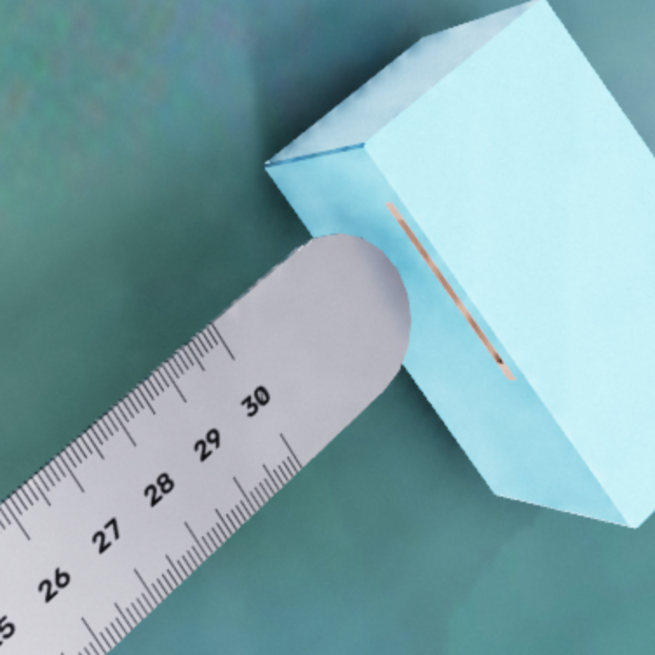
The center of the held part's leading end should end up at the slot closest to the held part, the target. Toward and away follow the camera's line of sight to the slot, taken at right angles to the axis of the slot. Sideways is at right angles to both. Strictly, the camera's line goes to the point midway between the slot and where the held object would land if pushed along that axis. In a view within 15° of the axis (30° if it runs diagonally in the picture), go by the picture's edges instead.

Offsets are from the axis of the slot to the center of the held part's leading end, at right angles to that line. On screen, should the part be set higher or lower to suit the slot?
lower
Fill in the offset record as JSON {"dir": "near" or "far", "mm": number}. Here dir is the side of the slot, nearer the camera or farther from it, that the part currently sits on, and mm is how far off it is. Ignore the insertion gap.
{"dir": "far", "mm": 2.0}
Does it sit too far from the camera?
Yes.
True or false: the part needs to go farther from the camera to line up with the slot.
False
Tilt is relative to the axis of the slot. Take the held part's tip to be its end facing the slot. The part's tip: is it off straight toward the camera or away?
Away, by 5.1°.
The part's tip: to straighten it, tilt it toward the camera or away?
Toward, by 5.1°.
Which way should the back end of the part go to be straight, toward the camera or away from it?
Away from the camera, by 5.1°.
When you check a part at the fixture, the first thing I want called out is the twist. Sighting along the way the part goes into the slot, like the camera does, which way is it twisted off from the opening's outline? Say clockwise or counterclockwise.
clockwise
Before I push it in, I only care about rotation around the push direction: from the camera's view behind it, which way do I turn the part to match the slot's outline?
Counterclockwise
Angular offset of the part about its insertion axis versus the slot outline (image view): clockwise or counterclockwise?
clockwise
